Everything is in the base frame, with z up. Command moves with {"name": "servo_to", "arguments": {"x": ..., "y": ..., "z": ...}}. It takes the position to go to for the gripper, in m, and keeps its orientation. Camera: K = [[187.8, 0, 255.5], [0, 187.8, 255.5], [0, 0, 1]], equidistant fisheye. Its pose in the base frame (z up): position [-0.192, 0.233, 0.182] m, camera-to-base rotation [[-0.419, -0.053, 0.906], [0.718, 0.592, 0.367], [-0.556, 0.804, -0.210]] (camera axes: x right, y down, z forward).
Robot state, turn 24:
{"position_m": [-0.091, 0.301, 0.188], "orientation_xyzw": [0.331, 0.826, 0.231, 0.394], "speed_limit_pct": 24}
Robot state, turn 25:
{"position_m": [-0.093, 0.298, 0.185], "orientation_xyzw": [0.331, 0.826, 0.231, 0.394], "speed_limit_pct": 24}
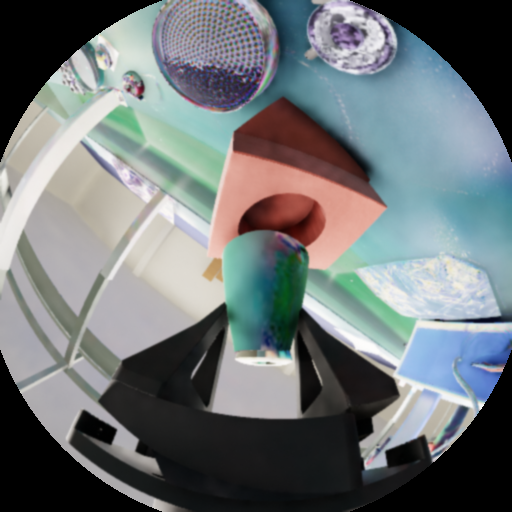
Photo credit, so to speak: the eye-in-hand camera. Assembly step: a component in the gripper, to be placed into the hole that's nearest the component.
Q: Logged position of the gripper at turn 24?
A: [-0.091, 0.301, 0.188]

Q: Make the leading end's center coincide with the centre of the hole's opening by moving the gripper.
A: {"name": "servo_to", "arguments": {"x": -0.101, "y": 0.293, "z": 0.162}}
